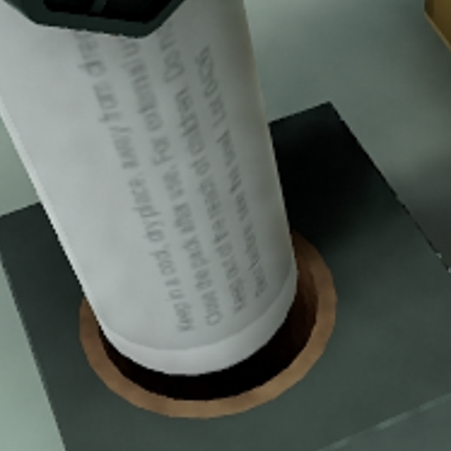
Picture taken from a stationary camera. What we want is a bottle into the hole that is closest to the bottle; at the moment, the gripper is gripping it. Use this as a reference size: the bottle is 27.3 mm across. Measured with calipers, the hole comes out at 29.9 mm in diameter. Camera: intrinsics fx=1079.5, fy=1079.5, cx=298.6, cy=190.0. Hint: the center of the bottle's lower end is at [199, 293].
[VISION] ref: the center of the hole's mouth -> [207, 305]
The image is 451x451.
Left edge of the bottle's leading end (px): [103, 316]
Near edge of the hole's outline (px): [225, 398]
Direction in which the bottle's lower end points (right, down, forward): [0.11, 0.63, 0.77]
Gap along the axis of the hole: 1 mm
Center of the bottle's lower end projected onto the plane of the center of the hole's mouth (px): [200, 298]
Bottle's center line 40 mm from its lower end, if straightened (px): [157, 69]
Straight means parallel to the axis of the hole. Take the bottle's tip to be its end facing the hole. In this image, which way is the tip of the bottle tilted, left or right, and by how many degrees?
Right, 4.4 degrees
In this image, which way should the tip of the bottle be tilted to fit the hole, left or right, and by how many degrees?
Left, 4.4 degrees
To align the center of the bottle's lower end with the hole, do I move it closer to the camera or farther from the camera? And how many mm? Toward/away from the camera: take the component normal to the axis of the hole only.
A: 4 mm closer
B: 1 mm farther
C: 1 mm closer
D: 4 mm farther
C
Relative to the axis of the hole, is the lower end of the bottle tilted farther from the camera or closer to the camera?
Farther
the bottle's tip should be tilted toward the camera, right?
yes
